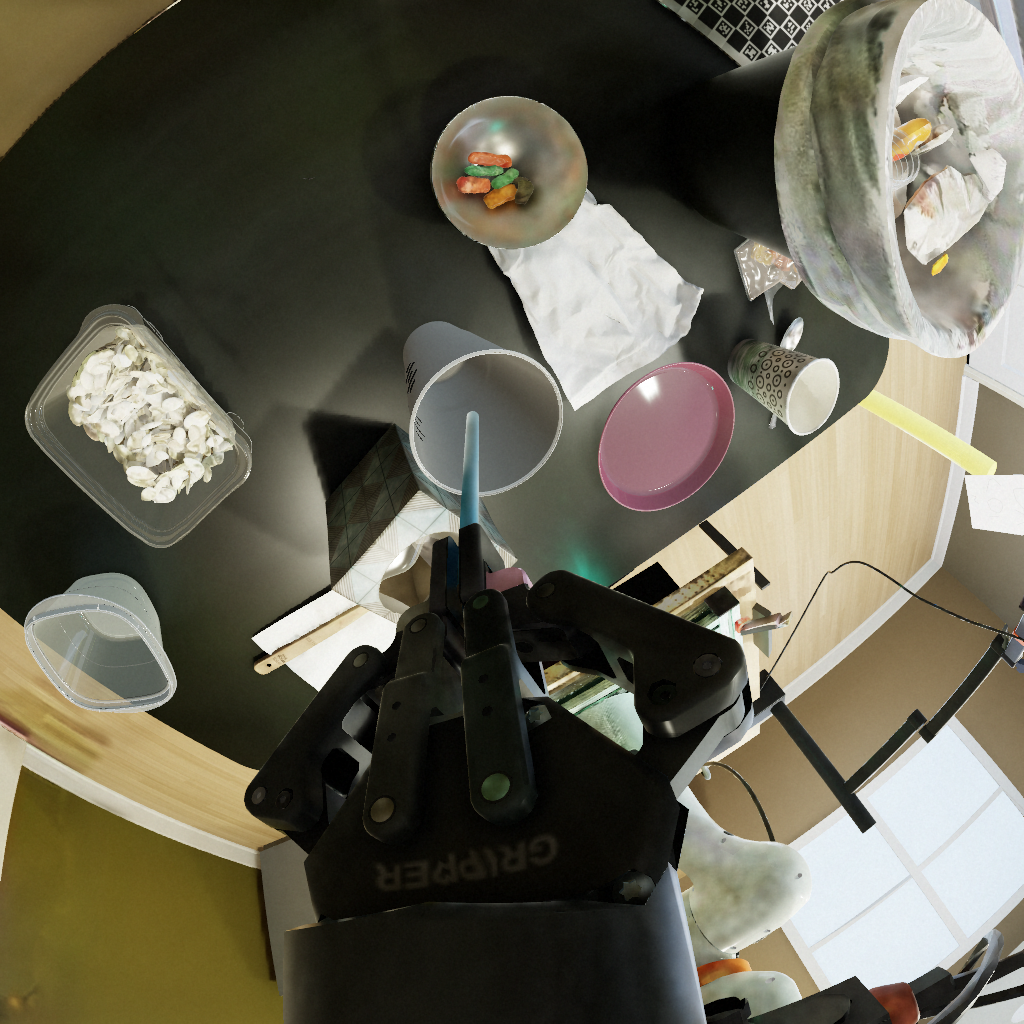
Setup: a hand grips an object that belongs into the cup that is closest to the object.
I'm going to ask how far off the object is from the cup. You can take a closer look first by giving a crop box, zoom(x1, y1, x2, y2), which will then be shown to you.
zoom(330, 270, 620, 560)
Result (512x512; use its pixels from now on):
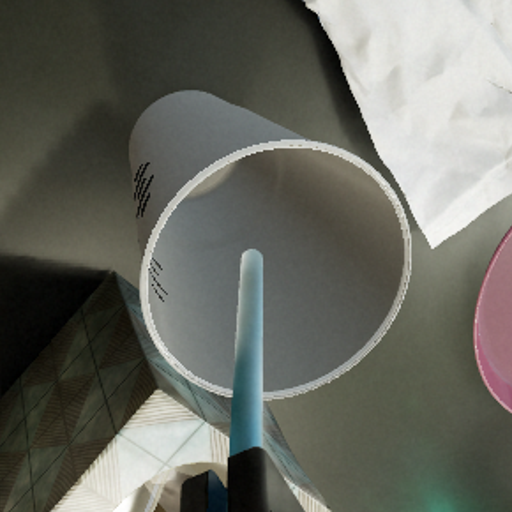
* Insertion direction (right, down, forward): [-0.32, -0.53, 0.78]
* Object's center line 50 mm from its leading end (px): (249, 317)
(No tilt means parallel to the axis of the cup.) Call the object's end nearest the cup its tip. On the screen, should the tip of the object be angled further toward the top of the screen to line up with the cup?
Yes
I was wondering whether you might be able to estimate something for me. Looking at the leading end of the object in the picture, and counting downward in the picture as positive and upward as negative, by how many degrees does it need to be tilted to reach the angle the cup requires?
-4°
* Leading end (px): (252, 258)
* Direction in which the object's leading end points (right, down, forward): [-0.06, -0.50, 0.87]
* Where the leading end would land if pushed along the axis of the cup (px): (249, 254)
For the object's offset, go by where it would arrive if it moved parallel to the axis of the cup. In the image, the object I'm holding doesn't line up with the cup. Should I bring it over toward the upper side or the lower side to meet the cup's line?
lower
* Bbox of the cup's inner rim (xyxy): [147, 148, 406, 395]
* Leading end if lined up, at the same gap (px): (284, 282)
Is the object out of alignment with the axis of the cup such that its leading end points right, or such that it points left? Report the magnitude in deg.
Right, 16°
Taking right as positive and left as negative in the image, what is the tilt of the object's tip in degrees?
16°
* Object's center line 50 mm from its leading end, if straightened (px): (297, 324)
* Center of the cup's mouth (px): (282, 278)
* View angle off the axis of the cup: 29°
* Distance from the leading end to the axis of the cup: 15.5 mm
